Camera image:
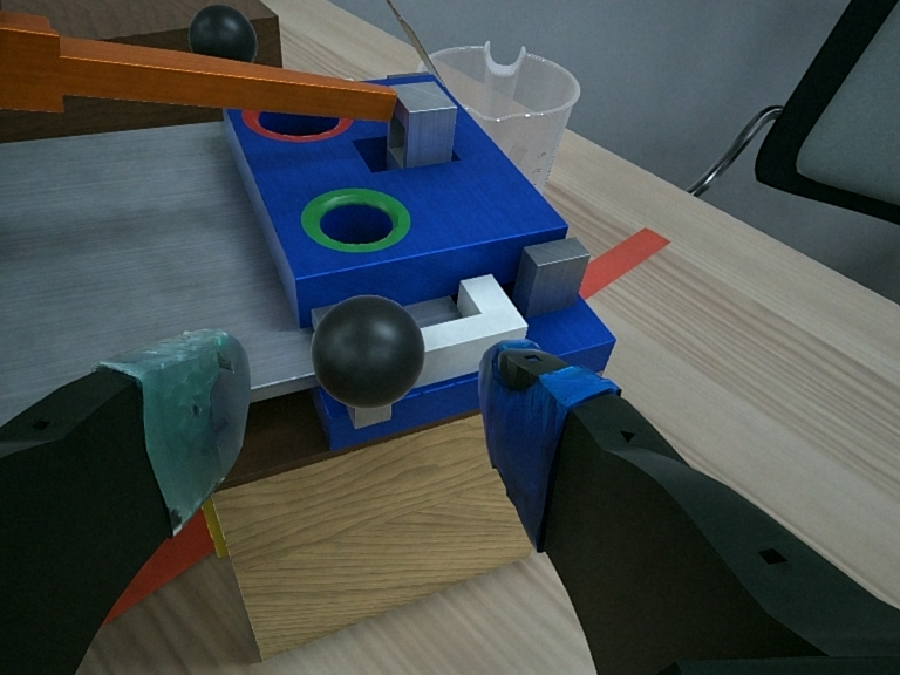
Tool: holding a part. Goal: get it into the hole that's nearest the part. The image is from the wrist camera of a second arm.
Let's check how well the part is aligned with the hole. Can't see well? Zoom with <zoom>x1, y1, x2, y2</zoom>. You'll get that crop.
<zoom>270, 10, 470, 210</zoom>
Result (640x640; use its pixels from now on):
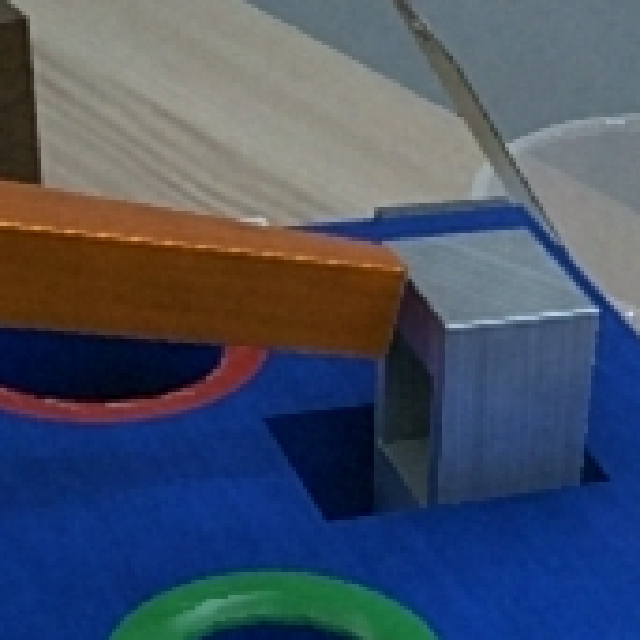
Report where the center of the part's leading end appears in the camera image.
(390, 302)
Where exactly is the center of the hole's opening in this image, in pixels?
(409, 413)
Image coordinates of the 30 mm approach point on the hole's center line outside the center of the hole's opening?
(72, 455)
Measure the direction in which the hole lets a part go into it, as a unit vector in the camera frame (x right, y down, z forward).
[0.91, -0.22, 0.34]
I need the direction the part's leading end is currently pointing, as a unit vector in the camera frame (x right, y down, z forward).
[0.82, -0.11, 0.56]
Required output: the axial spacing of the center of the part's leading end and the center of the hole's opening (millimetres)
1.8 mm
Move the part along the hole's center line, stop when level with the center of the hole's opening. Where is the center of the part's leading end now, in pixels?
(409, 300)
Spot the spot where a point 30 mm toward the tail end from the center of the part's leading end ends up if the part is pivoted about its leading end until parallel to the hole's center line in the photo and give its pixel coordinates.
(38, 340)
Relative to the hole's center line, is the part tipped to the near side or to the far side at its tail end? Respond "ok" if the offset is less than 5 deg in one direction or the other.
Near side
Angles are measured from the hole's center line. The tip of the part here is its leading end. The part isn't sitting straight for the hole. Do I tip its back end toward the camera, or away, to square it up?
Away
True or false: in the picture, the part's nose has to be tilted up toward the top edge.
True
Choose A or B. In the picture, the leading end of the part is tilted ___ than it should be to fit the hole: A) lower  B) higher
A
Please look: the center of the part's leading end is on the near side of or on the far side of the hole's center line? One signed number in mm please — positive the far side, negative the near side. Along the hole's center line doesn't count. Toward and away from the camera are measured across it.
-3.8
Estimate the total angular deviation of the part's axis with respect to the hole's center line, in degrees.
15 deg
